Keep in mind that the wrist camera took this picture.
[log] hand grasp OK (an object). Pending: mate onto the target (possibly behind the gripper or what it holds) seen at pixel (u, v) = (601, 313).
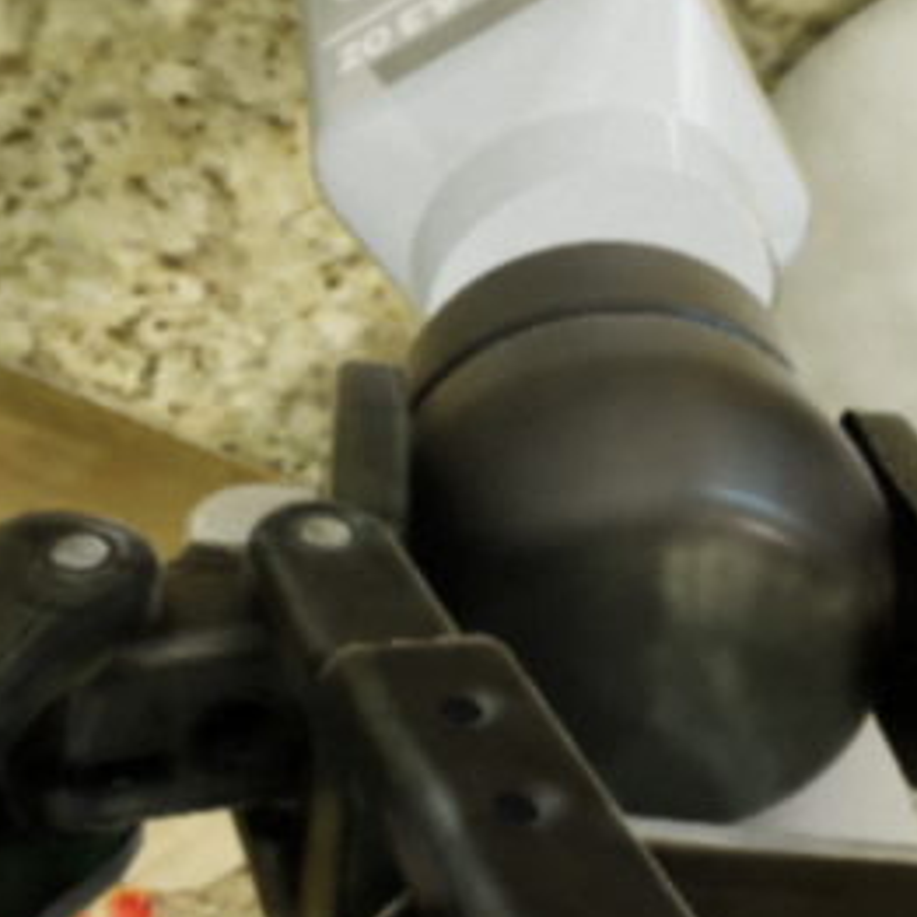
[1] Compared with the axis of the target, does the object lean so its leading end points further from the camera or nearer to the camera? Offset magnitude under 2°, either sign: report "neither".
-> further

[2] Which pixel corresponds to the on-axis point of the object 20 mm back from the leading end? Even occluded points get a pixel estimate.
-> (615, 530)

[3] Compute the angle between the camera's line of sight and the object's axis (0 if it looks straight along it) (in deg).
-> 36

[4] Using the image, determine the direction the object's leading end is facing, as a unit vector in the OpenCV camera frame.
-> [0.04, -0.49, 0.87]

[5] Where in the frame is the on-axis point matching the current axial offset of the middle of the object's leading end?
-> (620, 376)

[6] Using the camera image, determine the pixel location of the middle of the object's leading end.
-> (594, 417)

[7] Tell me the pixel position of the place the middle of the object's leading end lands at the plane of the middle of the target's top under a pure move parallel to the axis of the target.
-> (577, 352)

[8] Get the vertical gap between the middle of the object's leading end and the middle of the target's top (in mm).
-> 11.1

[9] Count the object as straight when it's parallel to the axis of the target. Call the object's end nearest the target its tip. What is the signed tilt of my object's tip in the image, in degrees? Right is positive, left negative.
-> 3°

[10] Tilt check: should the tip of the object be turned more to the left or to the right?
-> left

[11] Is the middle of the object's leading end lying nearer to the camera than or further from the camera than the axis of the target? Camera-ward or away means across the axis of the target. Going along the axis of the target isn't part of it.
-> further

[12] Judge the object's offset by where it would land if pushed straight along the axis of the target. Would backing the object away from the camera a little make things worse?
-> Yes

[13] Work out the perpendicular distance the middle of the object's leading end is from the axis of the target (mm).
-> 6.6

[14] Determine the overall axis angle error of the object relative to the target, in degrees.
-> 10
